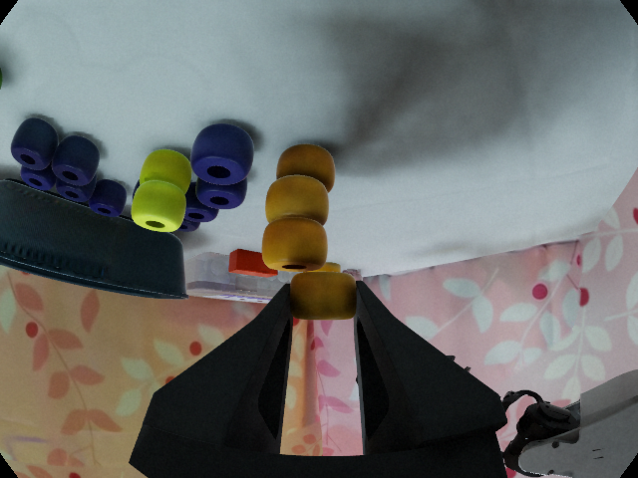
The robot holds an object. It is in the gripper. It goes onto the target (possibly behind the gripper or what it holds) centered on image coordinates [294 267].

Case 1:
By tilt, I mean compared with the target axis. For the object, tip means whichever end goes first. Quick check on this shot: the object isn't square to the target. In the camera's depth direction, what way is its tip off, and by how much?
Toward the camera, 2.7°
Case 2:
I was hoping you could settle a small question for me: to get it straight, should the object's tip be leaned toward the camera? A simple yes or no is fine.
No
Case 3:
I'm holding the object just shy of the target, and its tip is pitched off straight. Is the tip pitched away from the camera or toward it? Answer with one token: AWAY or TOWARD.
TOWARD
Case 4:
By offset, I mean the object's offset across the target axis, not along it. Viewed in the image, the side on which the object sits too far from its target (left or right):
Right
